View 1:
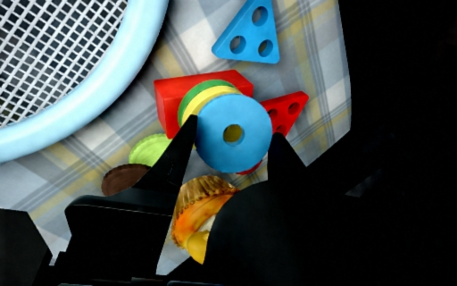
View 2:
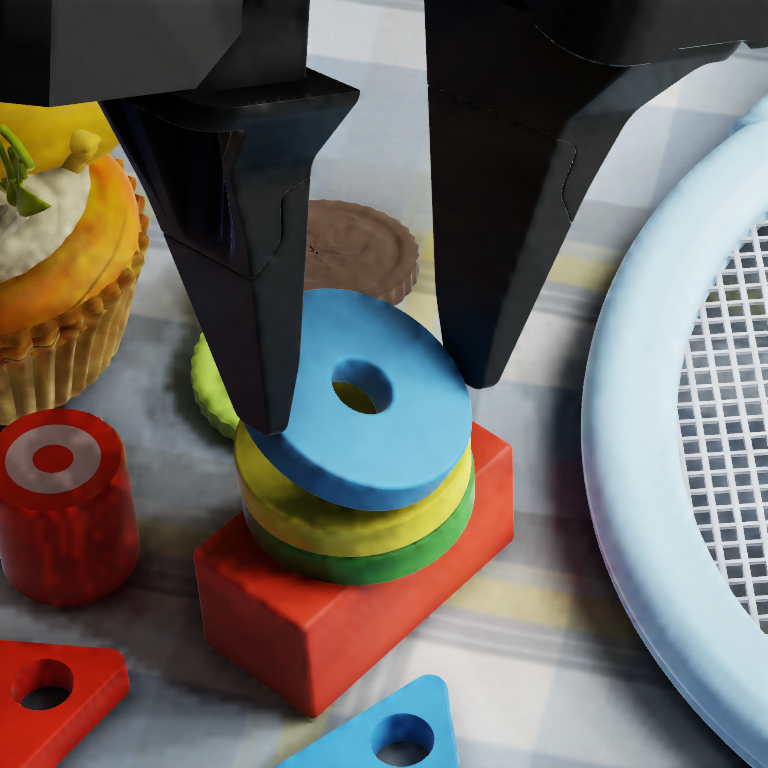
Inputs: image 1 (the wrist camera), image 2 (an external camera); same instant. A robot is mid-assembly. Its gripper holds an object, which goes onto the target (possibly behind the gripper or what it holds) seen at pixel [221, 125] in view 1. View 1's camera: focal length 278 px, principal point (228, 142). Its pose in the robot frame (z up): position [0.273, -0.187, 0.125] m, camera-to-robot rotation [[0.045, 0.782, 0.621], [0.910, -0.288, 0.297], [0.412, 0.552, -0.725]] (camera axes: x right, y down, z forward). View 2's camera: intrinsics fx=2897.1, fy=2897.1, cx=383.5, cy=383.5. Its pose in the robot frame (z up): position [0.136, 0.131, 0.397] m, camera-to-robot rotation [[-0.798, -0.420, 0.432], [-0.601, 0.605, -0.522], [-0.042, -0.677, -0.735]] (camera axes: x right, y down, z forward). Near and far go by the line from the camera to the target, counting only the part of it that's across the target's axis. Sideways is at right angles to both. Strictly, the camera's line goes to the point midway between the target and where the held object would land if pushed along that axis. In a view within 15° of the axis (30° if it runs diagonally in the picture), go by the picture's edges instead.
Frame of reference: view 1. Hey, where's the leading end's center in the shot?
(231, 132)
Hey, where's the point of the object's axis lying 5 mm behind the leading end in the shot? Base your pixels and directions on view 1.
(233, 134)
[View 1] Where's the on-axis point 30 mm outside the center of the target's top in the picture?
(243, 154)
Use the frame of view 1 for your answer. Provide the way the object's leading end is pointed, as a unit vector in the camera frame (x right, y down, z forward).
[-0.16, -0.25, 0.96]
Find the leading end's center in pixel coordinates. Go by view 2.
(345, 410)
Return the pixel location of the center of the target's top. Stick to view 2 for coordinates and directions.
(351, 439)
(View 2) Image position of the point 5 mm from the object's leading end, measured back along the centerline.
(356, 394)
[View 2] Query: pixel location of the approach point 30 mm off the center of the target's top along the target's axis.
(343, 327)
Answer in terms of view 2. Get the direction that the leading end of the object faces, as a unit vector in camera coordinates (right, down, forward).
[-0.40, 0.57, 0.72]
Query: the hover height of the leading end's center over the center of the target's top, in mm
10
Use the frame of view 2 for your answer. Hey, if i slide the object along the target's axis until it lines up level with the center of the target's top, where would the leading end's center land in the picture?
(348, 448)
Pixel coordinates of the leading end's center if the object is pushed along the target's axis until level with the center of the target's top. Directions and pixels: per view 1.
(224, 123)
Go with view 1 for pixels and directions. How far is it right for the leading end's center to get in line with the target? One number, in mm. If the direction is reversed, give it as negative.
-2
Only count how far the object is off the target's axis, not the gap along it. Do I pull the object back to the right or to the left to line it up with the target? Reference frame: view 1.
left
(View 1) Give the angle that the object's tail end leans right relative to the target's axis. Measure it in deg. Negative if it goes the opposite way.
0
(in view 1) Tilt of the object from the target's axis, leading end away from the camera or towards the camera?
away
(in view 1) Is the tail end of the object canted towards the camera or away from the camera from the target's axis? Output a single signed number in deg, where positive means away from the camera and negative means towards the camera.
-26
